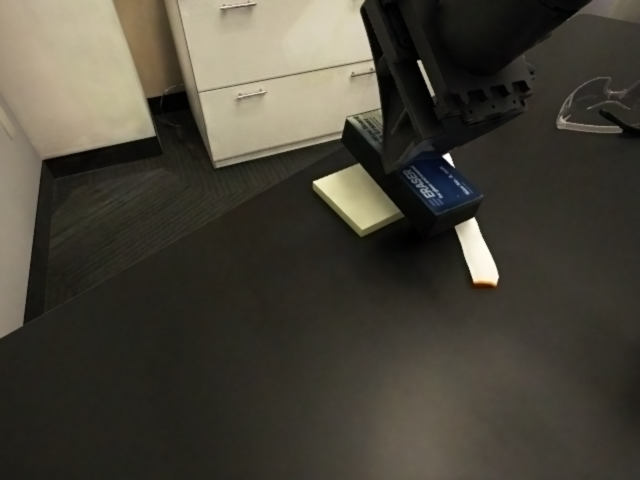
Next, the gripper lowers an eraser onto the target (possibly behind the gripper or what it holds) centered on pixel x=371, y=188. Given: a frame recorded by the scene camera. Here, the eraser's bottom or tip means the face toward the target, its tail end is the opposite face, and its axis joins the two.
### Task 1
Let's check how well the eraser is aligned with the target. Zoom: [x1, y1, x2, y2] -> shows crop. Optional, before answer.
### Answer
[160, 0, 490, 330]
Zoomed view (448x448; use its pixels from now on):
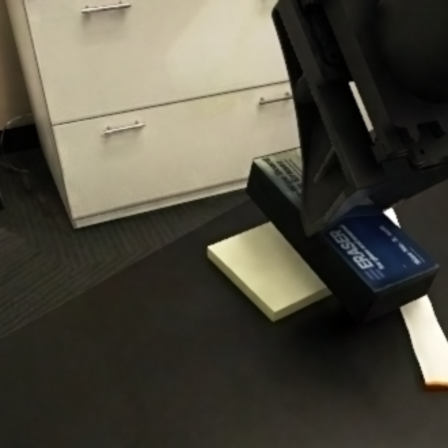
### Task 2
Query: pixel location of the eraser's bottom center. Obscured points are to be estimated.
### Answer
[330, 241]
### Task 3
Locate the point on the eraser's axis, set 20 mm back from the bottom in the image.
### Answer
[339, 217]
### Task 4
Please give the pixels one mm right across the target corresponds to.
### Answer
1.5
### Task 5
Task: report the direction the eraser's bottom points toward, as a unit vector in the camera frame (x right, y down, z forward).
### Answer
[-0.11, 0.61, 0.78]
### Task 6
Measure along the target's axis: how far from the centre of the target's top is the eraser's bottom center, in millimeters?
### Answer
13.8 mm
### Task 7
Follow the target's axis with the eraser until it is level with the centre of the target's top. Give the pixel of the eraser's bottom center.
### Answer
[328, 258]
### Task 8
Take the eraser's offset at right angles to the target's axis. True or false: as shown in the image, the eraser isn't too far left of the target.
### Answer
True
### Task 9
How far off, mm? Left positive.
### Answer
-27.5 mm
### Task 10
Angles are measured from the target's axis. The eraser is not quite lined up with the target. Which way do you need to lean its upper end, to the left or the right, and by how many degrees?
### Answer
To the left, 10°
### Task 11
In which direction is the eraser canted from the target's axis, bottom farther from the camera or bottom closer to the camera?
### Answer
Farther
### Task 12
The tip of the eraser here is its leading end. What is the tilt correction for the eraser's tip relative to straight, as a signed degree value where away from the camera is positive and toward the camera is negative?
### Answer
-5°
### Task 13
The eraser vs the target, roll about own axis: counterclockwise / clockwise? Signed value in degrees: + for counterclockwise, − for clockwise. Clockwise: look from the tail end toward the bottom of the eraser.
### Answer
-2
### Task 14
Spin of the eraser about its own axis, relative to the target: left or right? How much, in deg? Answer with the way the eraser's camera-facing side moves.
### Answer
Left, 2°
